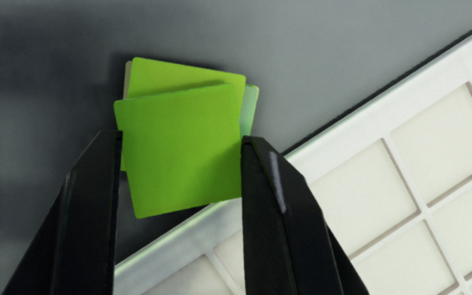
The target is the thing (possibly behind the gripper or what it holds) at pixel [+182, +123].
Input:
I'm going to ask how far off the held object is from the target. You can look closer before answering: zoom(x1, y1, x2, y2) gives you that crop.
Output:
zoom(80, 20, 350, 290)
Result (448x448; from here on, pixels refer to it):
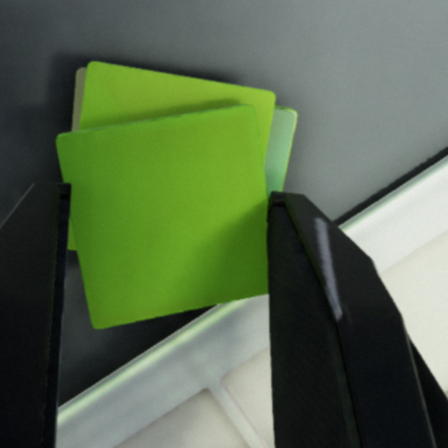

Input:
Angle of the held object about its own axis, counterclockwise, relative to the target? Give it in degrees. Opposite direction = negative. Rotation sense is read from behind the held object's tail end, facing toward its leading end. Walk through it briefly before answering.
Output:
Across its leading end, its midline runs from (74, 231) to (263, 196)
Matched to the target, that would run from (73, 201) to (263, 224)
So it's rolled about 18° counterclockwise
Answer: 18

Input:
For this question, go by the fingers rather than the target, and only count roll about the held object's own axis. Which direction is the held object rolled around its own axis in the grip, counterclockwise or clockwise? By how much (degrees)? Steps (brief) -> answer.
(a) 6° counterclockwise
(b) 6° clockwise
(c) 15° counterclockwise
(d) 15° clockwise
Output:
Across its leading end, its midline runs from (74, 231) to (263, 196)
Square in the fingers, that would run from (72, 206) to (264, 220)
So it's rolled about 15° counterclockwise
Answer: c

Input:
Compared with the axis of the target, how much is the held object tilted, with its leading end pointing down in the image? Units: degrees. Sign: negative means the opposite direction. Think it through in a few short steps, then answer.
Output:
Leading end at (171, 213)
10 mm back along its center line: (180, 226)
If it were straight, that would be at (177, 230)
The difference has a component of 3.5 px up in the image
At about 7.68 px/mm, that's 3.5 / 7.68 = 0.5 mm
Its tail end leans asin(0.5 / 10) = 3° that way, so its leading end points down in the image
Answer: 3

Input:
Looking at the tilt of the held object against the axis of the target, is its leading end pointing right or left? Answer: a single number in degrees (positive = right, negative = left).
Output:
-2

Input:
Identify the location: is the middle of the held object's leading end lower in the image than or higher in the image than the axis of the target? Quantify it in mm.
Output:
lower, 5.3 mm
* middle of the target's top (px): (170, 170)
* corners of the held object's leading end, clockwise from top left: (54, 134), (249, 102), (276, 285), (92, 324)
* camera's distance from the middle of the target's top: 11.4 cm
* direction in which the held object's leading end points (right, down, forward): [-0.22, -0.16, 0.96]

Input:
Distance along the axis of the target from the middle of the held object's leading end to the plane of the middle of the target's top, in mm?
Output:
Can't tell exactly from nearly end-on: probably 0 to 7 mm. A side view would settle it.
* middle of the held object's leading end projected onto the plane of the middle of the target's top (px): (168, 207)
